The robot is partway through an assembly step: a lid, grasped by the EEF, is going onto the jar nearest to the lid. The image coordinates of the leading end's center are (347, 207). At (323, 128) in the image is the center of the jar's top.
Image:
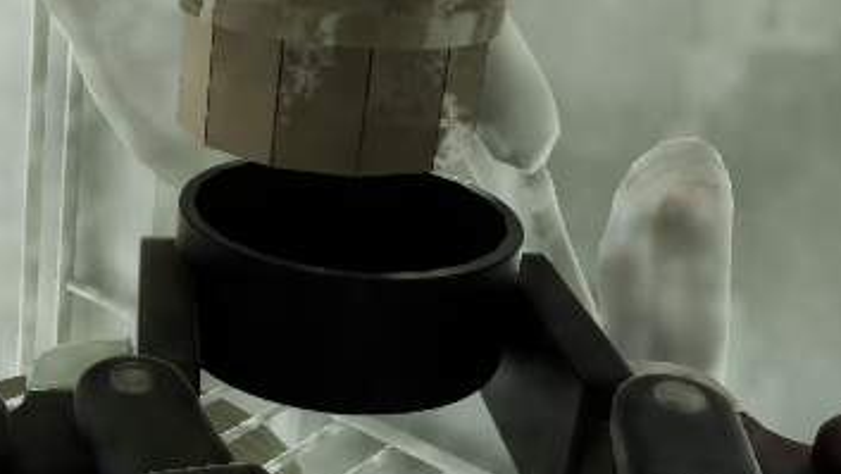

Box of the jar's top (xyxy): [179, 88, 470, 178]
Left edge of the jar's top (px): (178, 112)
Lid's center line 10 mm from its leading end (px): (340, 276)
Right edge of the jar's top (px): (474, 145)
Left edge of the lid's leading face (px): (180, 190)
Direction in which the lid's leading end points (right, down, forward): [0.03, -0.93, -0.36]
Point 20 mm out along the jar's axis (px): (307, 264)
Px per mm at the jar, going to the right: 7.6
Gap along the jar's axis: 8.8 mm
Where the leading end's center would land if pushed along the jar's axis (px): (356, 143)
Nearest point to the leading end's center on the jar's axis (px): (316, 190)
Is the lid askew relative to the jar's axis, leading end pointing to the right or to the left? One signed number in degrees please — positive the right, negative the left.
-1
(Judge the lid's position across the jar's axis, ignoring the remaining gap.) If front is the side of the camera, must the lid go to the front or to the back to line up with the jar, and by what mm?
To the back, 5.3 mm.
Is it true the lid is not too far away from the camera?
Yes
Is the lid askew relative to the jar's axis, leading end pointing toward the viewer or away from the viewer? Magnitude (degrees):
1 deg toward
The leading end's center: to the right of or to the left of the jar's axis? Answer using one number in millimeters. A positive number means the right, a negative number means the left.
+4.4
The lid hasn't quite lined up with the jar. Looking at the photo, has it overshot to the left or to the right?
It has overshot to the right.
